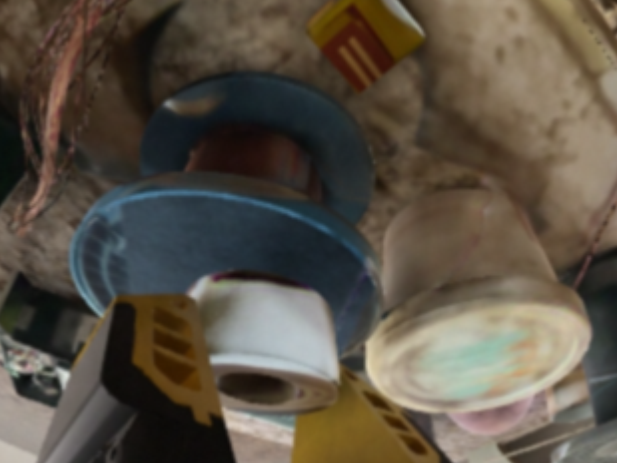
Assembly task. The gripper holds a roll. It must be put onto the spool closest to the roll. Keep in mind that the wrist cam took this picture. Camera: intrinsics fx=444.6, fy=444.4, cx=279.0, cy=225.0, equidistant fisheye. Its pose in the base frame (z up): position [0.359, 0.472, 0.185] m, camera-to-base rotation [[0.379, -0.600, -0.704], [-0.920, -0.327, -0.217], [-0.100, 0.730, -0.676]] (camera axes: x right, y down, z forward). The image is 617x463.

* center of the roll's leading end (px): (258, 313)
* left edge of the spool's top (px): (79, 273)
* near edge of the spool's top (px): (236, 194)
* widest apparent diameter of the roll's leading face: 149 px
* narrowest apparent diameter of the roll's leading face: 78 px
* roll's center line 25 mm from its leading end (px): (247, 378)
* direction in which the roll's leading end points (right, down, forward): [0.11, -0.73, 0.68]
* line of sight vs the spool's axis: 59°
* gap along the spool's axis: 14.6 mm
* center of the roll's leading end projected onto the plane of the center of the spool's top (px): (263, 280)
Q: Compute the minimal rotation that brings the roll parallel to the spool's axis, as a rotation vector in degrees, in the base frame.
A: [0, 0, 0]
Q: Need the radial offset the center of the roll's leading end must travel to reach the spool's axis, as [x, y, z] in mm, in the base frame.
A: [-24.3, 8.9, 0.0]
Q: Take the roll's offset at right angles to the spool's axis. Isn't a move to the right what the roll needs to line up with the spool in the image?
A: No
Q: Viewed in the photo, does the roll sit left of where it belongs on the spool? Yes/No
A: No
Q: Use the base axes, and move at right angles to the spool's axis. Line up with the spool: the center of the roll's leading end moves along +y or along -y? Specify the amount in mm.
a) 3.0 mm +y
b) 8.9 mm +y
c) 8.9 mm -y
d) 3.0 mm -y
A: b
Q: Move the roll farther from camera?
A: Yes
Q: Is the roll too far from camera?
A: No
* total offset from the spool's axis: 25.9 mm
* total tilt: 0°
